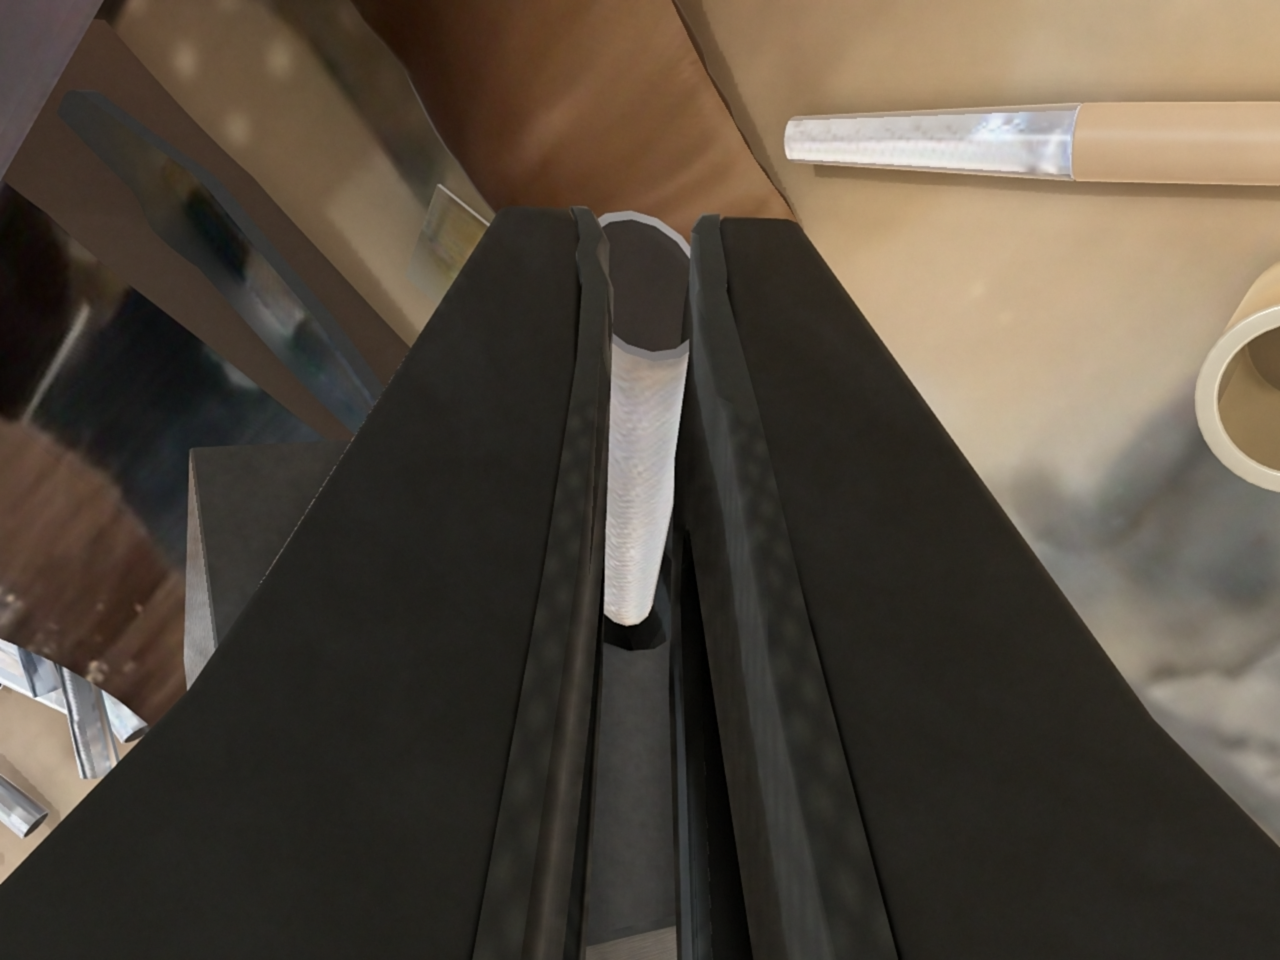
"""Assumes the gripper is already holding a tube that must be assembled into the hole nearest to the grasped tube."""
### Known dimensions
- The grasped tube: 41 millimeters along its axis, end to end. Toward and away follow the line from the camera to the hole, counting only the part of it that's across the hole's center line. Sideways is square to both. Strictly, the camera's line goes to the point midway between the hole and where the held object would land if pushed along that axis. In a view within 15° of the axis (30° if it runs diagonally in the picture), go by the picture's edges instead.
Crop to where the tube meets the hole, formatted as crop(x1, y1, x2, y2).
crop(490, 300, 960, 770)
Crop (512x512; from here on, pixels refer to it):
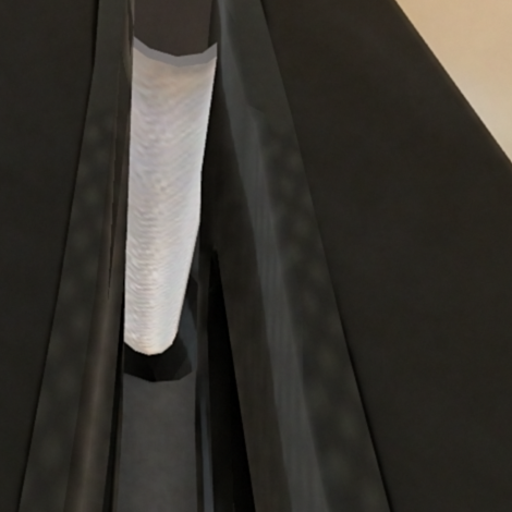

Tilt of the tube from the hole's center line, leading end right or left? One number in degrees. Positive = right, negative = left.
8

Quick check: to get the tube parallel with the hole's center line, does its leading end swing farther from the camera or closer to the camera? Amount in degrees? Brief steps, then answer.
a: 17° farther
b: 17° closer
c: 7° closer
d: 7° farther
Leading end at [143, 312]
30 mm back along its center line: [156, 106]
If it were straight, that would be at [302, 22]
The difference has a component of 118.8 px closer to the camera
At about 13.22 px/mm, that's 118.8 / 13.22 = 9.0 mm
Its back end leans asin(9.0 / 30) = 17° that way, so its leading end points farther from the camera
So: b

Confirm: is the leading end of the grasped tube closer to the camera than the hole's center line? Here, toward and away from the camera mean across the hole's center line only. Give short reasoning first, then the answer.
Leading end at [143, 312], hole at [140, 306]
Gap along the axis ≈ 2.3 mm
Pushed straight in, it lands at [134, 329]
Its miss has a component of 23.4 px closer to the camera
Scale that way ≈ 11.29 px/mm
Offset = 23.4 / 11.29 = 2.1 mm
So: yes
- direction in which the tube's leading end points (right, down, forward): [-0.04, 0.42, 0.91]
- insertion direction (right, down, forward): [-0.30, 0.58, 0.76]
